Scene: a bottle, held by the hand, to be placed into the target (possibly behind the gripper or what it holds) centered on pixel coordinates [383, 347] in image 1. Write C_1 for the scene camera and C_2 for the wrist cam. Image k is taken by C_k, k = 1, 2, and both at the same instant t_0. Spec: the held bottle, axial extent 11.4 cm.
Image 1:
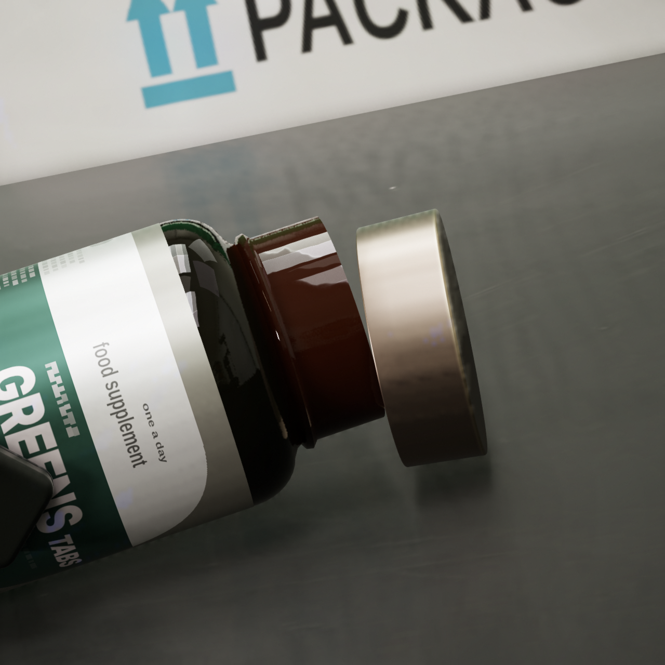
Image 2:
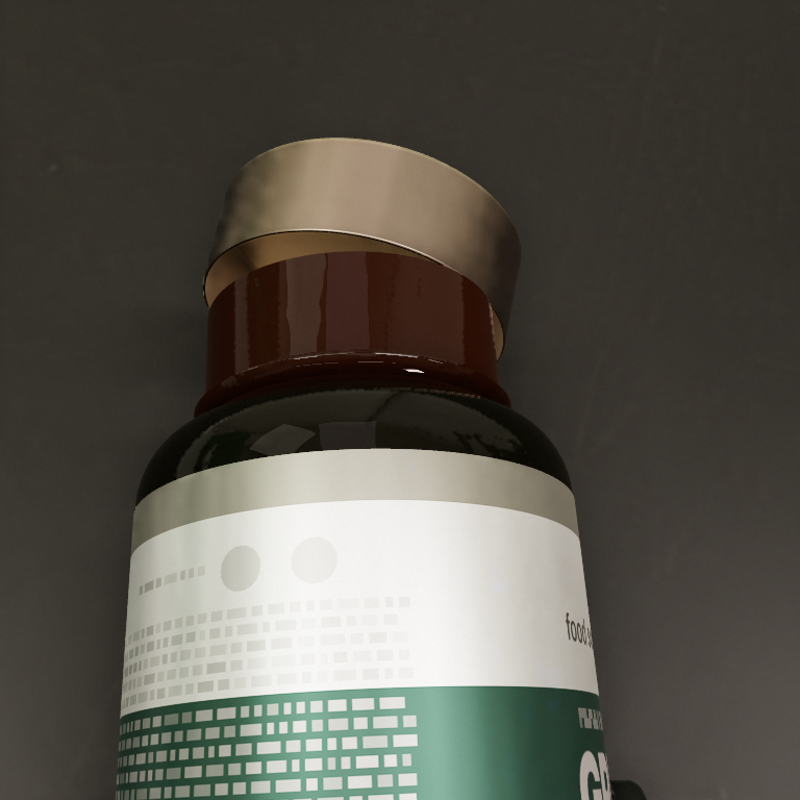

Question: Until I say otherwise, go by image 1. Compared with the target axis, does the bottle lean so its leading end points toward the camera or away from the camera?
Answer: Away
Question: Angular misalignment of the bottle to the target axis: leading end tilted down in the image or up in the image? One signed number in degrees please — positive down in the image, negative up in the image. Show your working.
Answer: Leading end at (349, 316)
50 mm back along its center line: (127, 391)
If it were straight, that would be at (124, 363)
The difference has a component of 28.6 px down in the image
At about 4.67 px/mm, that's 28.6 / 4.67 = 6.1 mm
Its rear end leans asin(6.1 / 50) = 7° that way, so its leading end points up in the image
Answer: -7
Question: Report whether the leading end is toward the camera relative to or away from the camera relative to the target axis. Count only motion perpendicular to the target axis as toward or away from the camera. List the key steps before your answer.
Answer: Image 1: leading end at (349, 316), target at (383, 347)
Image 2: leading end at (351, 326), target at (353, 324)
Let g be the gap along the axis, d the offset away from image 1's camera, and s the offset downward in image 1
s ≈ -7.9 mm
In image 1 it looks 5.7 mm out along the axis: 1.0 g - 0.09 d = 5.7
In image 2 it looks -0.3 mm across the axis (right is positive): -0.9 d + 0.43 s = -0.3
Solving: g = 5.4 mm, d = -3.4 mm
Answer: Toward
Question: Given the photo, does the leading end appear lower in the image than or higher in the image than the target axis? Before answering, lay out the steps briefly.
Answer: Leading end at (349, 316), target at (383, 347)
Gap along the axis ≈ 5.5 mm
Pushed straight in, it lands at (374, 311)
Its miss has a component of 36.7 px up in the image
Scale that way ≈ 4.66 px/mm
Offset = 36.7 / 4.66 = 7.9 mm
Answer: Higher
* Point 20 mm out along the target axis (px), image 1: (293, 365)
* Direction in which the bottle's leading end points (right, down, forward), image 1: [0.94, -0.32, 0.08]
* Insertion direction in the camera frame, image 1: [0.97, -0.20, -0.11]
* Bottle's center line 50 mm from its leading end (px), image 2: (360, 644)
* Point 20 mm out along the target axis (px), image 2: (329, 428)
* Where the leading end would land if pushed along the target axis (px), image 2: (357, 298)
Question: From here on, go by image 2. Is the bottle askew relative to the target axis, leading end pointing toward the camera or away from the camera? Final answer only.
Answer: Toward
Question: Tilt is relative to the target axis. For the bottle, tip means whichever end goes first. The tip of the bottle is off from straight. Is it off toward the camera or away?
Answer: toward
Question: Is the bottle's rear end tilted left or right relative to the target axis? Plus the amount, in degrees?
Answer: Right, 13 degrees
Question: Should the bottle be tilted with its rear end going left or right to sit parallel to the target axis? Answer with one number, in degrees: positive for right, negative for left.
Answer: -13
